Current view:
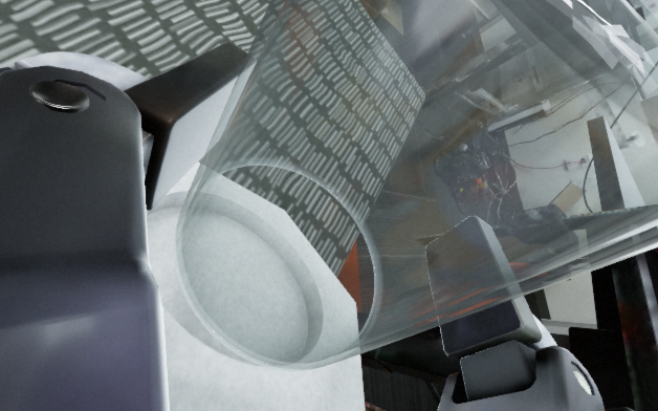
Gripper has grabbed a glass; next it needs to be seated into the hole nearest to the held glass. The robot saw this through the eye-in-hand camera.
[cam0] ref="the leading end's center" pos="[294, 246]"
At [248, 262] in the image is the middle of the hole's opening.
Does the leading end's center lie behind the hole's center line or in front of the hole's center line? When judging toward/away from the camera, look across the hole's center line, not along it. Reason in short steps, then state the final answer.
Leading end at [294, 246], hole at [248, 262]
Gap along the axis ≈ 22.2 mm
Pushed straight in, it lands at [257, 283]
Its miss has a component of 9.2 px toward the viewer
Scale that way ≈ 1.47 px/mm
Offset = 9.2 / 1.47 = 6.3 mm
Answer: in front
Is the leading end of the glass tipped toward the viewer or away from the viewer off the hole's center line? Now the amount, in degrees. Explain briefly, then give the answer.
If it were straight, the glass would be seen about 65° from end-on
It's seen about 39° from end-on
Its rear end leans 65 - 39 = 26° toward the viewer, so its leading end points away from the viewer
Answer: away, 26 deg
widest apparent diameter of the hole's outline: 217 px
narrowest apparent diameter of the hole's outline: 134 px
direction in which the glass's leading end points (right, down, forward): [-0.54, 0.55, 0.64]
